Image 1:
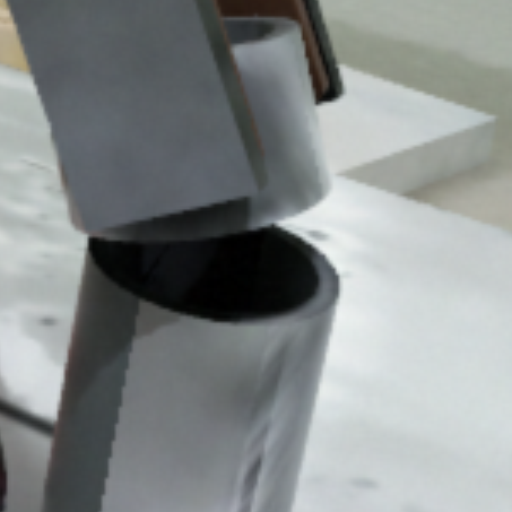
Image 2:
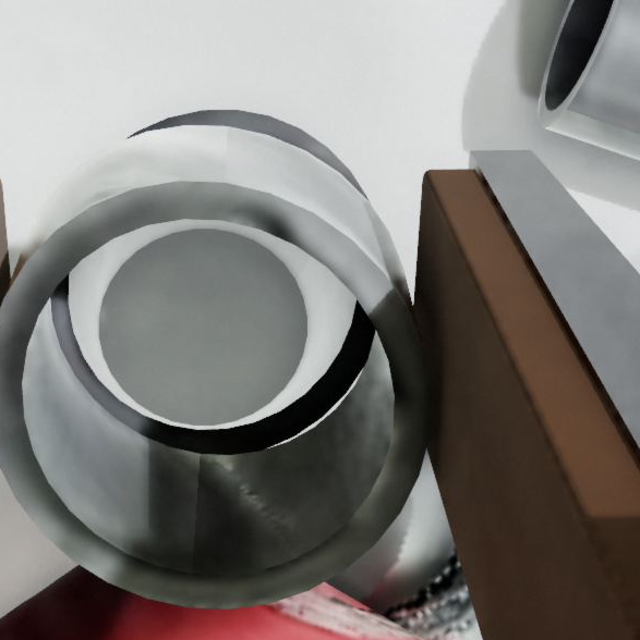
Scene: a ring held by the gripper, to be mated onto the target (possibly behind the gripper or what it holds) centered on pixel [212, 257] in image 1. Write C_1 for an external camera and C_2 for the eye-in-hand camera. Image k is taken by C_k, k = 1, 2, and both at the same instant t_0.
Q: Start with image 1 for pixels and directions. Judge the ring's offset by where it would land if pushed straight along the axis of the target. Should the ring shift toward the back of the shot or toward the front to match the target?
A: Toward the front
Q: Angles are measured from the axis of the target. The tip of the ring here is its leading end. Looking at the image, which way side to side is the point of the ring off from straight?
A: Right
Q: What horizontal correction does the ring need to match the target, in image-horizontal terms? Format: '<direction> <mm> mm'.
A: right 1.8 mm
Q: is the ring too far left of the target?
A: yes
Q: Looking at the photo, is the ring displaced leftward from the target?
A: Yes
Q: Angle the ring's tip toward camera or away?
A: away
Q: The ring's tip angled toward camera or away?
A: toward
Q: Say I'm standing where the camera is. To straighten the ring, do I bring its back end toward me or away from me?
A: Toward
